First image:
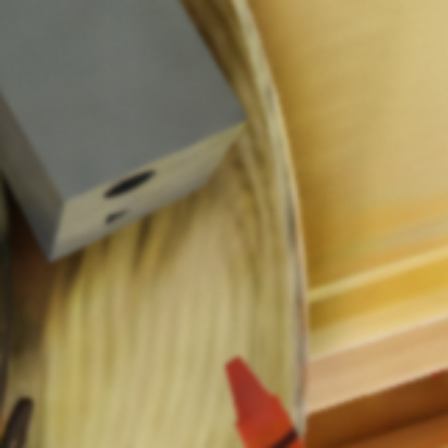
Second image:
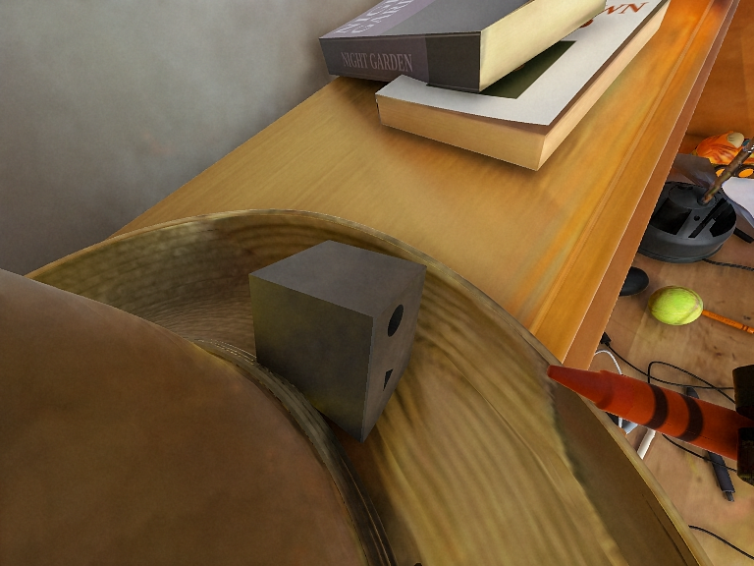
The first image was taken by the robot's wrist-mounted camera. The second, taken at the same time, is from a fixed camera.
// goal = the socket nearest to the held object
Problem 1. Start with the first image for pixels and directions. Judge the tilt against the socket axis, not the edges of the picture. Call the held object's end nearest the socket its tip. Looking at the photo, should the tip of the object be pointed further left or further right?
It should be pointed further left.

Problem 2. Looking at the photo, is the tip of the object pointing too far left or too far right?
It's pointing too far right.

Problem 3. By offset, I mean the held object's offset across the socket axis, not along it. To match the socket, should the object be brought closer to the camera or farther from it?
Farther

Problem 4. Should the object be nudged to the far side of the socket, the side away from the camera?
Yes

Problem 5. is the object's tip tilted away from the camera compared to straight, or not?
yes

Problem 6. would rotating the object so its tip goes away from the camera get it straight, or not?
no
